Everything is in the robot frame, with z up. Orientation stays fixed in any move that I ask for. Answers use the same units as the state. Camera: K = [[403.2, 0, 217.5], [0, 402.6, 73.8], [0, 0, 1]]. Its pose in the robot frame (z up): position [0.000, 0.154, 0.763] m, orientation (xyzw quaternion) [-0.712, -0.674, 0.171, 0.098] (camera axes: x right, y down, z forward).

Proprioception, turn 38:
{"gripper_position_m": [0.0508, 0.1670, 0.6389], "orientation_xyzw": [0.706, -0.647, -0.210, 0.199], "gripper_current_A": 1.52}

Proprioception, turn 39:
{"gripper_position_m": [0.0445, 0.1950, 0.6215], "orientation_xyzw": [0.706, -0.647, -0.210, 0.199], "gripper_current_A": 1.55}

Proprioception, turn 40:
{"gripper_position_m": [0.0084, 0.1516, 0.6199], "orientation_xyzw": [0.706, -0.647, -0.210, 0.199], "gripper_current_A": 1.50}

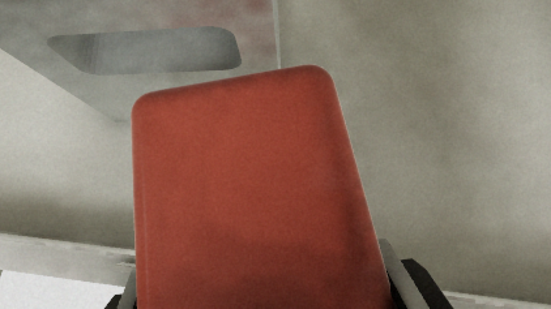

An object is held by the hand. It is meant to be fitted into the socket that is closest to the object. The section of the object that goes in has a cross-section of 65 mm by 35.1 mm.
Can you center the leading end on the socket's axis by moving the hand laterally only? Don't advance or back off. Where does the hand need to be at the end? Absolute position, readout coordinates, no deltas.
[0.0067, 0.1214, 0.6212]

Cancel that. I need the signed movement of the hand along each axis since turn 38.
[-0.0424, -0.0154, -0.0190]

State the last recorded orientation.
[0.706, -0.647, -0.210, 0.199]

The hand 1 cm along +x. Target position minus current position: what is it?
[0.0100, 0.0000, 0.0000]
